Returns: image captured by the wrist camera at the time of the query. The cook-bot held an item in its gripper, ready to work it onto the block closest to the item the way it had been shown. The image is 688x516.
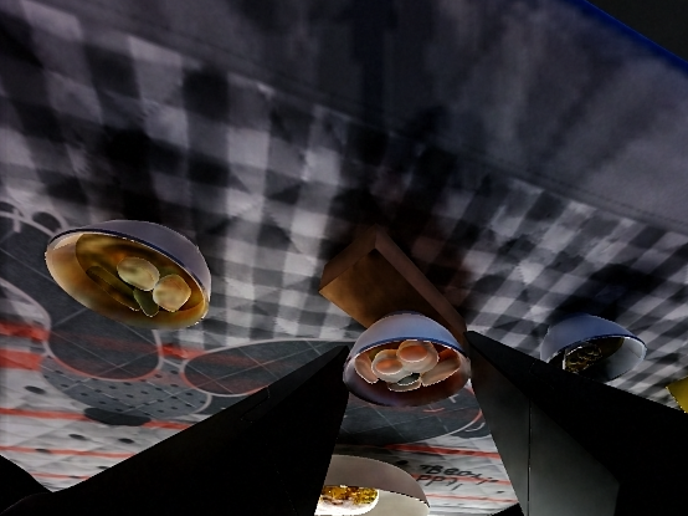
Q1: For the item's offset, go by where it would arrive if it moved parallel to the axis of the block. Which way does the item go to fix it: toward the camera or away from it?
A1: Toward the camera, 2.9 mm.
